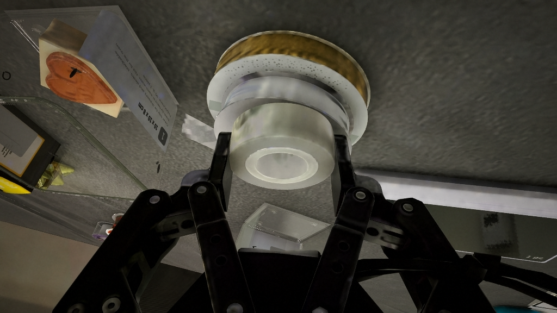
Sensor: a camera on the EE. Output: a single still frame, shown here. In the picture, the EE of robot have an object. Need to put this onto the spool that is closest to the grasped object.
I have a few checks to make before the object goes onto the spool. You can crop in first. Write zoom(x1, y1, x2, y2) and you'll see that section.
zoom(140, 0, 440, 300)
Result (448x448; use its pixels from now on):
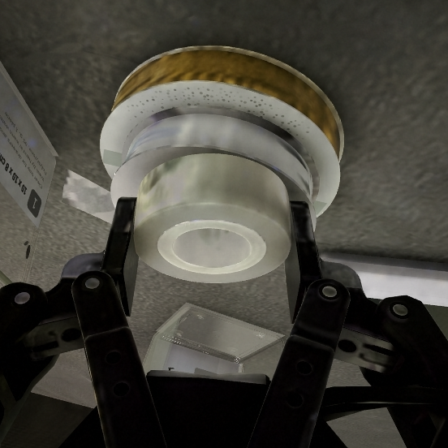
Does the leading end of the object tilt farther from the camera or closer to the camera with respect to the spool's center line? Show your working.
Leading end at (210,201)
10 mm back along its center line: (209,224)
If it were straight, that would be at (204,224)
The difference has a component of 0.5 px closer to the camera
At about 1.48 px/mm, that's 0.5 / 1.48 = 0.3 mm
Its rear end leans asin(0.3 / 10) = 2° that way, so its leading end points farther from the camera
=> Farther
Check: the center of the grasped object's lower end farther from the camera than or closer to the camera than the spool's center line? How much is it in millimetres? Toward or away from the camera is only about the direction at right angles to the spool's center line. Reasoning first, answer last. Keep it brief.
Leading end at (210,201), spool at (211,215)
Gap along the axis ≈ 7.8 mm
Pushed straight on, it lands at (214,183)
Its miss has a component of 31.7 px closer to the camera
Scale that way ≈ 1.46 px/mm
Offset = 31.7 / 1.46 = 21.7 mm
=> Closer, 21.7 mm
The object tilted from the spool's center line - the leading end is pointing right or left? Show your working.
Leading end at (210,201)
10 mm back along its center line: (209,224)
If it were straight, that would be at (204,224)
The difference has a component of 4.4 px right
At about 2.88 px/mm, that's 4.4 / 2.88 = 1.5 mm
Its rear end leans asin(1.5 / 10) = 9° that way, so its leading end points left
=> Left
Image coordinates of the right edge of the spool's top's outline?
(312,238)
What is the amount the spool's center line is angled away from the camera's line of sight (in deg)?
58°
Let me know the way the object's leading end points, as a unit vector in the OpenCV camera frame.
[0.03, -0.85, 0.52]
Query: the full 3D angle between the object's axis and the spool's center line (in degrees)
9°
